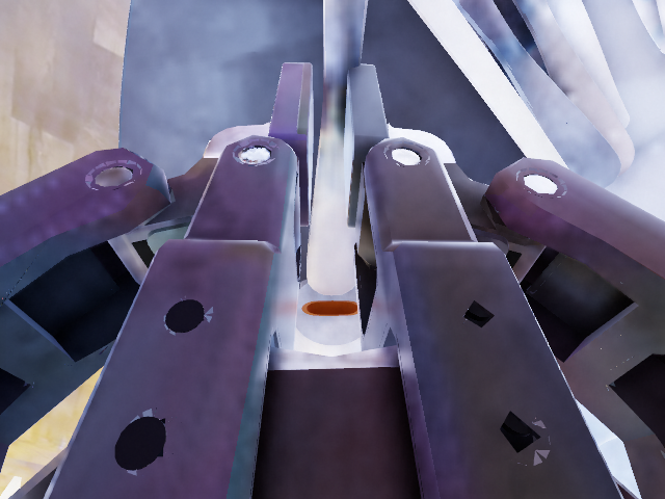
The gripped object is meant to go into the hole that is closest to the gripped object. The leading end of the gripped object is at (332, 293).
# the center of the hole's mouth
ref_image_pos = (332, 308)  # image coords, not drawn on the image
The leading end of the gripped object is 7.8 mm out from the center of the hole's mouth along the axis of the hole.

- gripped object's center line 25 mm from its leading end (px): (334, 253)
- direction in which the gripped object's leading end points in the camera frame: [-0.03, 0.70, 0.71]
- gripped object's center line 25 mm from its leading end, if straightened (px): (333, 252)
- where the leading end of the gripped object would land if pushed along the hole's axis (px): (331, 304)
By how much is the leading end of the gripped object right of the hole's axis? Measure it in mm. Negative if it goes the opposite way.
0
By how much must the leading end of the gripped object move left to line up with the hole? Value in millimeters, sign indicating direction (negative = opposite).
0
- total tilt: 0°
